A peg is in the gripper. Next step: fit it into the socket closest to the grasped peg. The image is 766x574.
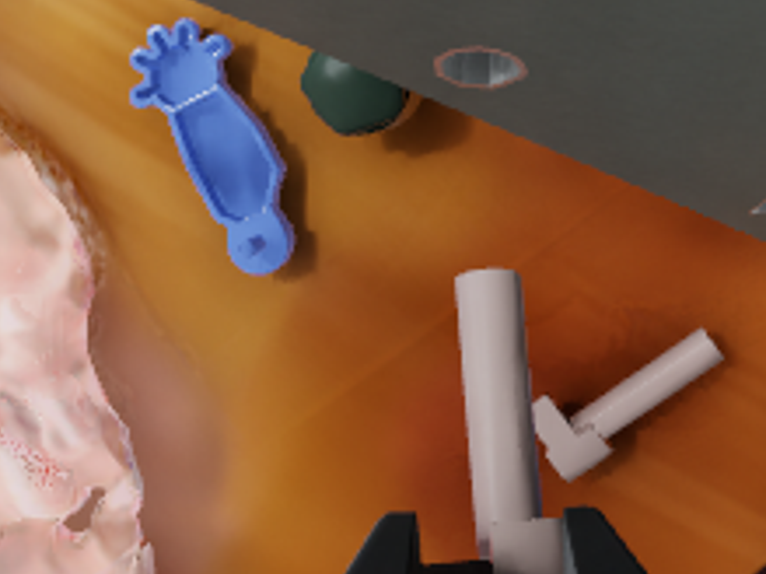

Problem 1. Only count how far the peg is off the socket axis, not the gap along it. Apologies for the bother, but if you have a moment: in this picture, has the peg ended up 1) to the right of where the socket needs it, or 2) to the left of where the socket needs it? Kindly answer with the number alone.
1

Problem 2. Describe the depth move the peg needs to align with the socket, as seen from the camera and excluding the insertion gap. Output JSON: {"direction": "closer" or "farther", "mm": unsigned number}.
{"direction": "closer", "mm": 2.2}

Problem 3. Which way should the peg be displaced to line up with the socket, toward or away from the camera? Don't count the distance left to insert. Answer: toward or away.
toward

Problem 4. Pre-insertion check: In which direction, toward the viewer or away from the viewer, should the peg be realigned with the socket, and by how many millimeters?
Toward the viewer, 2.2 mm

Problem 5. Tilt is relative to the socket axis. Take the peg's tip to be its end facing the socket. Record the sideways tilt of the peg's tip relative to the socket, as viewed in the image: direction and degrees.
Left, 7°
